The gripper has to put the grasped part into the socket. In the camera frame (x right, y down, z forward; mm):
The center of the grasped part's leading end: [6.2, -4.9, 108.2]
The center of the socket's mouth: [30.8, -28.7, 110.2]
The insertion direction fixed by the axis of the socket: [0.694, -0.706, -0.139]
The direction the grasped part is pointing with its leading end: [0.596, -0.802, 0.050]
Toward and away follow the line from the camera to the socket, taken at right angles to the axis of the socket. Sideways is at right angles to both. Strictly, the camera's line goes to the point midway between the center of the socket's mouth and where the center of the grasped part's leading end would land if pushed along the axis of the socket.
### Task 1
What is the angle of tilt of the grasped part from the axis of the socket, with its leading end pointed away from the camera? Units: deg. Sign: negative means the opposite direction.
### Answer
11
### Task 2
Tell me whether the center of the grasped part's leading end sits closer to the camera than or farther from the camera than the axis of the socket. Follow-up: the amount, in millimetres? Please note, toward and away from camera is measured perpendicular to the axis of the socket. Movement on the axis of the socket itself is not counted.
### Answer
closer, 7 mm
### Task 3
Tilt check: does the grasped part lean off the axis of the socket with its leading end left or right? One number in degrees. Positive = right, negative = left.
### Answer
-8
